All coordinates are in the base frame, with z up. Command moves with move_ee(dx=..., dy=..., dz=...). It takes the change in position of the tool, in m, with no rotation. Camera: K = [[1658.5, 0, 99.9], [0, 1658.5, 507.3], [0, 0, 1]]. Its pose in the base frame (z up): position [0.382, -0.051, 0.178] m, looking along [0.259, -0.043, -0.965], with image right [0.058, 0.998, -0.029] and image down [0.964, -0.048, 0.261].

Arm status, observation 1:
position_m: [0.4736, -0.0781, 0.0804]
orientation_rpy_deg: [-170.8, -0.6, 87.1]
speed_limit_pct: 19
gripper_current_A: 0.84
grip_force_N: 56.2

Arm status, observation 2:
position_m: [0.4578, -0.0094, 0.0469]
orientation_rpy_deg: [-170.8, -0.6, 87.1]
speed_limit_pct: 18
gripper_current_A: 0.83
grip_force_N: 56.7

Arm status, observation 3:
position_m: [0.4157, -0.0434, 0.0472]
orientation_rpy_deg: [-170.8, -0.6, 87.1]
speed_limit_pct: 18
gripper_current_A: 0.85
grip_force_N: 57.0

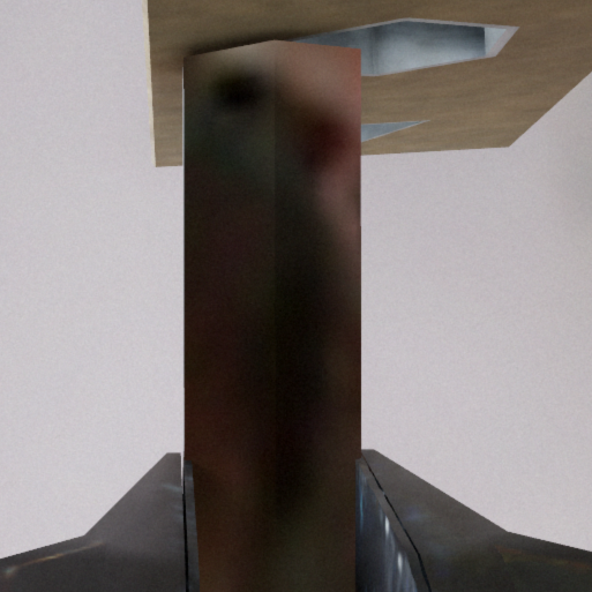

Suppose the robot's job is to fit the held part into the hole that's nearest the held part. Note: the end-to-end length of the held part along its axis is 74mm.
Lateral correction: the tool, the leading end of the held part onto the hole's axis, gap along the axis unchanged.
move_ee(dx=0.0001, dy=0.0095, dz=-0.0003)
